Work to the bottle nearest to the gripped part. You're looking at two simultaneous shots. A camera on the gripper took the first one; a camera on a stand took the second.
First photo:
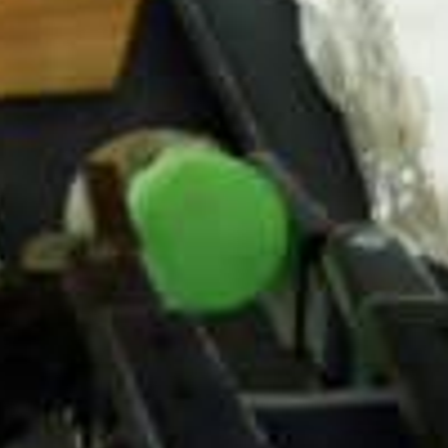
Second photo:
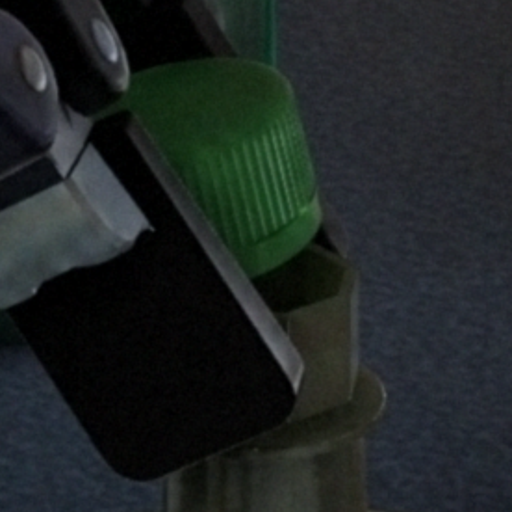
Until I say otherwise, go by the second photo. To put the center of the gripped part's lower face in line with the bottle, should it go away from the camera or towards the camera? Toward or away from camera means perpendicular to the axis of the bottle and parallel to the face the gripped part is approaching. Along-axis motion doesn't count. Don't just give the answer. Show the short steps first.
Leading end at (201, 240), bottle at (262, 277)
Gap along the axis ≈ 3.4 mm
Pushed straight on, it lands at (201, 270)
Its miss has a component of 7.4 px away from the camera
Scale that way ≈ 3.94 px/mm
Offset = 7.4 / 3.94 = 1.9 mm
So: Towards
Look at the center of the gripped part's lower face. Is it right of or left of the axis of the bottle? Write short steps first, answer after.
Leading end at (201, 240), bottle at (262, 277)
Gap along the axis ≈ 3.4 mm
Pushed straight on, it lands at (201, 270)
Its miss has a component of 60.8 px left
Scale that way ≈ 9.45 px/mm
Offset = 60.8 / 9.45 = 6.4 mm
So: Left
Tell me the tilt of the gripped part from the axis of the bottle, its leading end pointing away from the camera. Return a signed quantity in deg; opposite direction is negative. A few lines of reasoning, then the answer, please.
If it were straight, the gripped part would be seen about 66° from end-on
It's seen about 66° from end-on
Its tail end leans 66 - 66 = 0°
So: 0
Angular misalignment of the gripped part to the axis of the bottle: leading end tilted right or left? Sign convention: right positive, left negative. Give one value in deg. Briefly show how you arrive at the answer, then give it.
Leading end at (201, 240)
10 mm back along its center line: (180, 156)
If it were straight, that would be at (200, 153)
The difference has a component of 20.0 px left
At about 9.54 px/mm, that's 20.0 / 9.54 = 2.1 mm
Its tail end leans asin(2.1 / 10) = 12° that way, so its leading end points right
So: 12
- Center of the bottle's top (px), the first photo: (191, 188)
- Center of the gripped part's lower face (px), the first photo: (192, 223)
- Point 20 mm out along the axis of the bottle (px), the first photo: (208, 174)
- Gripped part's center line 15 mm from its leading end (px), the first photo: (210, 234)
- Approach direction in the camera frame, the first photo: [0.04, 0.17, 0.99]
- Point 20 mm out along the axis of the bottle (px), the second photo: (261, 101)
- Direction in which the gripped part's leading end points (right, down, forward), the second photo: [0.23, 0.88, 0.43]
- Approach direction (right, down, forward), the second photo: [0.02, 0.90, 0.43]
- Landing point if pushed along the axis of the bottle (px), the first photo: (189, 224)
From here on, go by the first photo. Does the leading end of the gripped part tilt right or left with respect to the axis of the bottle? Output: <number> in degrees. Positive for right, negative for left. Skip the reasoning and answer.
-3
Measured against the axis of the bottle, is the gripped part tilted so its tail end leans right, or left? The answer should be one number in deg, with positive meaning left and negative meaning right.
-3
